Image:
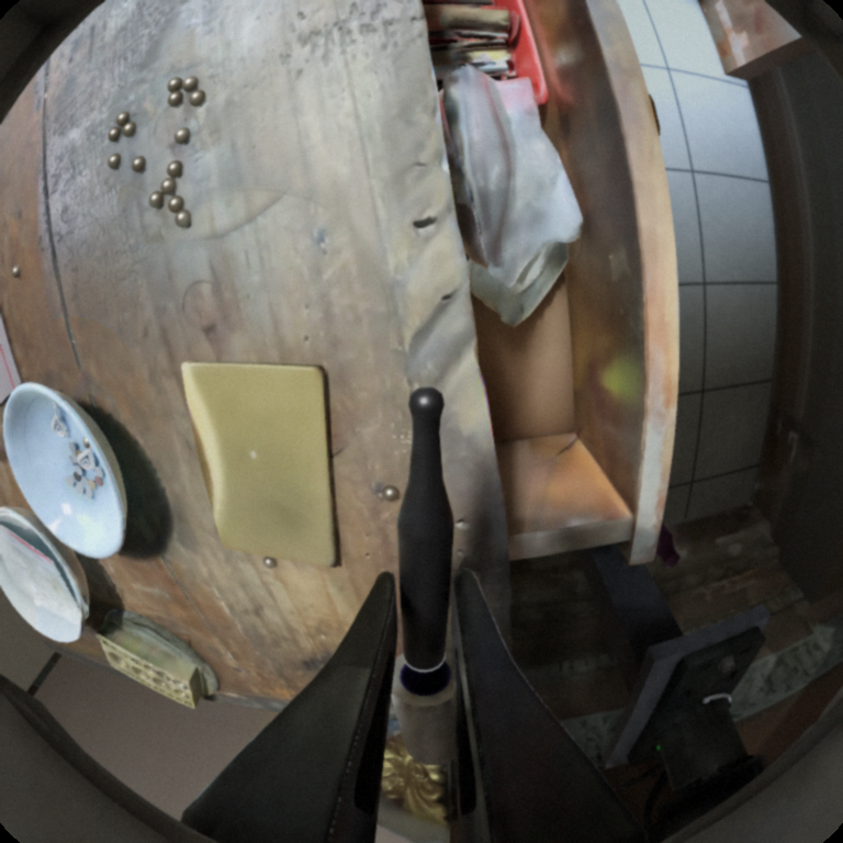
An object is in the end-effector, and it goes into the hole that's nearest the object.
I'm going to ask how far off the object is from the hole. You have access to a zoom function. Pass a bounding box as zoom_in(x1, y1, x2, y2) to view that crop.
zoom_in(330, 530, 530, 730)
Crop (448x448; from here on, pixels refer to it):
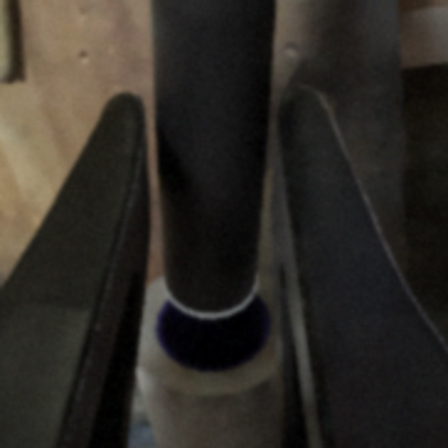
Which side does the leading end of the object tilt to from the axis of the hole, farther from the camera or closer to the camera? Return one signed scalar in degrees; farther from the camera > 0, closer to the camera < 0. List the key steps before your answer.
If it were straight, the object would be seen about 34° from end-on
It's seen about 31° from end-on
Its back end leans 34 - 31 = 3° closer to the camera, so its leading end points farther from the camera
=> +3
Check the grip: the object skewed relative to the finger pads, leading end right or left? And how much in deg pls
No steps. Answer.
0°
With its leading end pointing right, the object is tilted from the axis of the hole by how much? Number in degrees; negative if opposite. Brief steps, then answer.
Leading end at [210, 288]
50 mm back along its center line: [212, 38]
If it were straight, that would be at [180, 23]
The difference has a component of 30.0 px right
At about 9.55 px/mm, that's 30.0 / 9.55 = 3.1 mm
Its back end leans asin(3.1 / 50) = 4° that way, so its leading end points left
=> -4
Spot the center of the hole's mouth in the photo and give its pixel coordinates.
[213, 324]
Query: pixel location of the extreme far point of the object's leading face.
[206, 254]
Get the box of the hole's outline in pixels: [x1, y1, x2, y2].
[161, 284, 265, 367]
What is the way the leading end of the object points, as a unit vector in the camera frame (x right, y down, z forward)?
[0.00, 0.91, 0.42]
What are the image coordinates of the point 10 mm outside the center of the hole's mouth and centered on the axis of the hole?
[209, 289]
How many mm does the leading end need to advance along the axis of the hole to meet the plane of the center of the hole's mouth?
11.3 mm
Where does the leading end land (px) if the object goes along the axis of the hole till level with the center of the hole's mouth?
[215, 327]
